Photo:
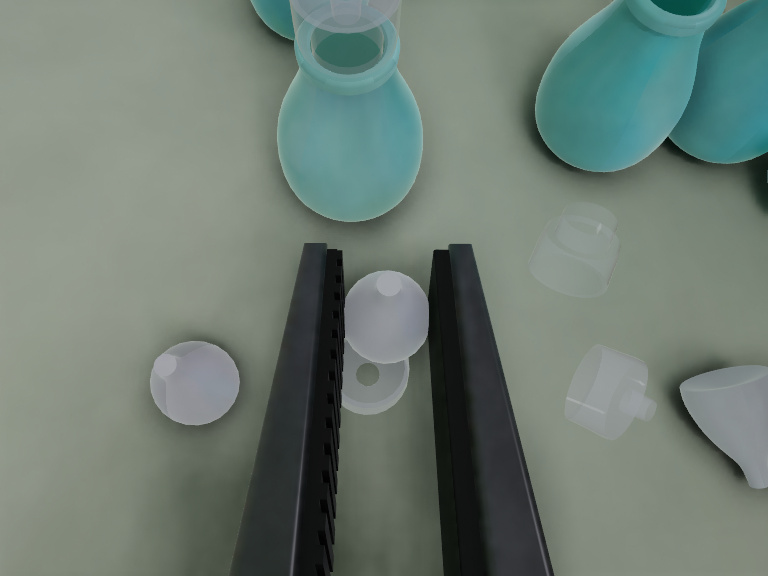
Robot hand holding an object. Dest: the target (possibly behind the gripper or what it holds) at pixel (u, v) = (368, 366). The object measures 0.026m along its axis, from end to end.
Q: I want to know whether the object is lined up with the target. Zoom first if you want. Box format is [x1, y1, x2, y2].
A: [270, 160, 500, 390]
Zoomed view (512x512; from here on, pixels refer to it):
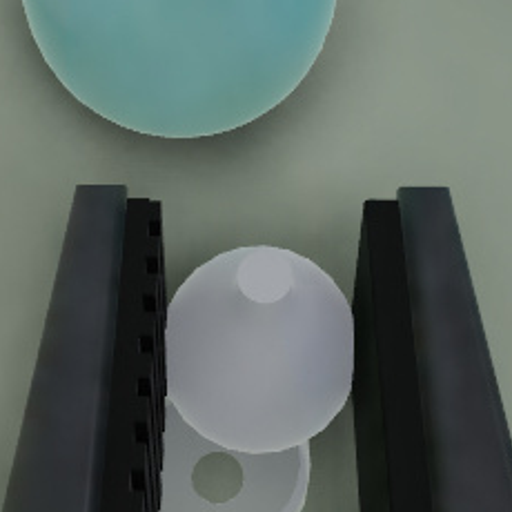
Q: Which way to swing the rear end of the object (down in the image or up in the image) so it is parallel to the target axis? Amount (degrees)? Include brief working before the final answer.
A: Leading end at [257, 359]
20 mm back along its center line: [263, 298]
If it were straight, that would be at [267, 298]
The difference has a component of 0.2 px up in the image
At about 11.02 px/mm, that's 0.2 / 11.02 = 0.0 mm
Its rear end leans asin(0.0 / 20) = 0° that way
Final answer: 0°
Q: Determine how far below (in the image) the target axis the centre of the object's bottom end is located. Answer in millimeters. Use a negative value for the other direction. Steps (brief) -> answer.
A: Leading end at [257, 359], target at [218, 459]
Gap along the axis ≈ 6.9 mm
Pushed straight on, it lands at [255, 375]
Its miss has a component of 83.5 px up in the image
Scale that way ≈ 9.32 px/mm
Offset = 83.5 / 9.32 = 9.0 mm
Final answer: -9.0
